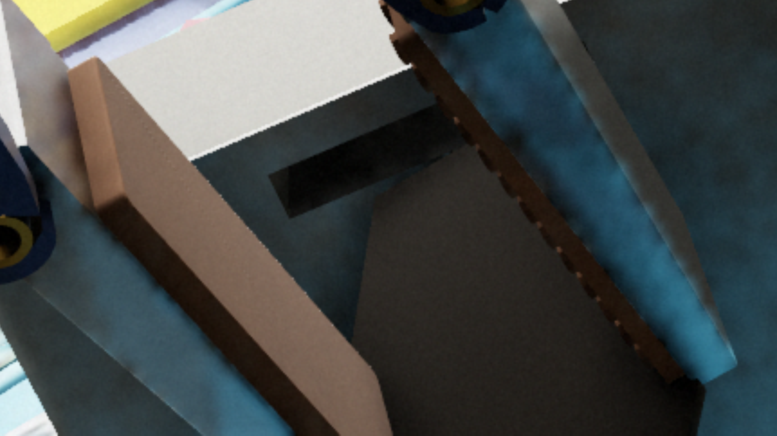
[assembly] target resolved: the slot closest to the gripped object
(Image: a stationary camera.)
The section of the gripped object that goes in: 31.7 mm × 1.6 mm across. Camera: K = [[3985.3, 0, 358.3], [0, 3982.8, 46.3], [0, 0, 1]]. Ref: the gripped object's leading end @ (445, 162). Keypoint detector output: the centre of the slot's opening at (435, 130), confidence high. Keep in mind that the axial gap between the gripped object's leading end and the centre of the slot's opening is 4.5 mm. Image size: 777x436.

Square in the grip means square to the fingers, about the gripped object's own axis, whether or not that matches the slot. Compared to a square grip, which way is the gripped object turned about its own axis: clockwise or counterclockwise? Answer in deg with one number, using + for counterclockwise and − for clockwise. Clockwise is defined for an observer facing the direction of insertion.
1

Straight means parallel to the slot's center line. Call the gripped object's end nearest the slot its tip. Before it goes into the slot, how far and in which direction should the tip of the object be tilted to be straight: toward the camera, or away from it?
21° away from the camera

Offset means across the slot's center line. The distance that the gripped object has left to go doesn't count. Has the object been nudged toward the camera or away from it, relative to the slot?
Away from it

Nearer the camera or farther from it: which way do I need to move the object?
Nearer the camera.

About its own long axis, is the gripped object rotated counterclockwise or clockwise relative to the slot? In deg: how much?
Counterclockwise, 9°

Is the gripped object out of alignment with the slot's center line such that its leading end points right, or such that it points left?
Left

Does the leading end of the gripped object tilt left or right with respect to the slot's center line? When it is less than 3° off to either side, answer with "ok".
Left

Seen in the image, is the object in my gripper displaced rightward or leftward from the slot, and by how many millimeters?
Rightward, 0.6 mm

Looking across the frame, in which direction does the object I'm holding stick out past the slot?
To the right.
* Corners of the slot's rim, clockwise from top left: (267, 175), (583, 40), (604, 86), (289, 219)
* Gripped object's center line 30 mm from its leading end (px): (512, 368)
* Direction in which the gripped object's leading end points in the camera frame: [-0.20, -0.64, 0.74]
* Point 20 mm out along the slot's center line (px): (444, 208)
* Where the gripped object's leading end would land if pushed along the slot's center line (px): (443, 145)
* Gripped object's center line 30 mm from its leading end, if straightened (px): (460, 285)
